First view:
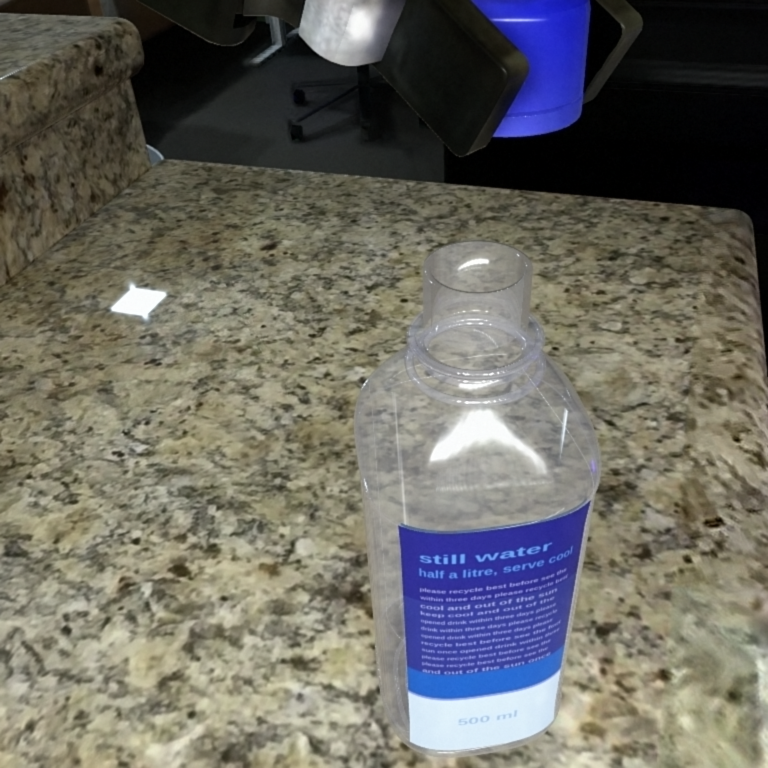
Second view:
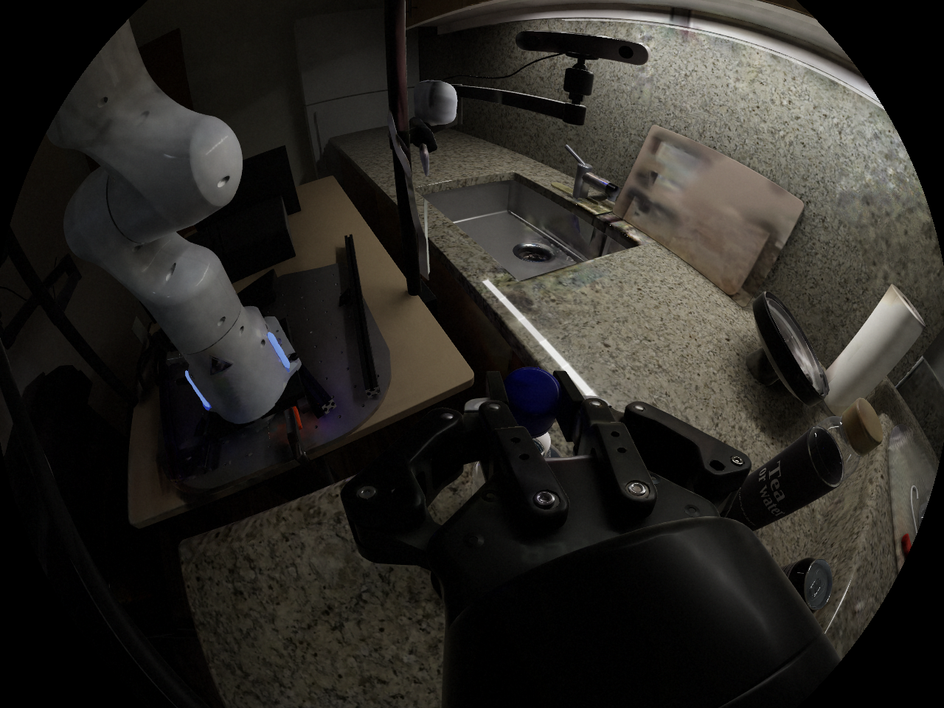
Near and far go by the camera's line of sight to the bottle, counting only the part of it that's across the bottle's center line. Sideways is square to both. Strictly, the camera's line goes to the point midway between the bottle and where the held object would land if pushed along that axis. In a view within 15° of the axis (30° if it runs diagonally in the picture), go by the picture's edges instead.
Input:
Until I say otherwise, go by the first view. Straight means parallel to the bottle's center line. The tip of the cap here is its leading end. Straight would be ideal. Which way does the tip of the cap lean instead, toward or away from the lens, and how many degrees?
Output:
Toward the lens, 2°

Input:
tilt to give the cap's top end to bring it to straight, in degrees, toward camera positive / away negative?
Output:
+2°

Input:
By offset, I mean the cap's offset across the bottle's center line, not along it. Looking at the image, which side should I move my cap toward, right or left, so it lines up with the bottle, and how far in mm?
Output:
Left, 4.8 mm

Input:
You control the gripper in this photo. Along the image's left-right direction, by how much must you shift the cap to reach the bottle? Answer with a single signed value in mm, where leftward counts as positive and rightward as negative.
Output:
+4.8 mm

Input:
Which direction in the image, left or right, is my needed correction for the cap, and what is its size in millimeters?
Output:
Left, 4.8 mm

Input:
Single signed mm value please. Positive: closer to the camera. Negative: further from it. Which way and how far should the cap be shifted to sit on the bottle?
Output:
6.3

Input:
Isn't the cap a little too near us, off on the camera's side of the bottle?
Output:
No

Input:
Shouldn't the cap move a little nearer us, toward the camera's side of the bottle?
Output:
Yes
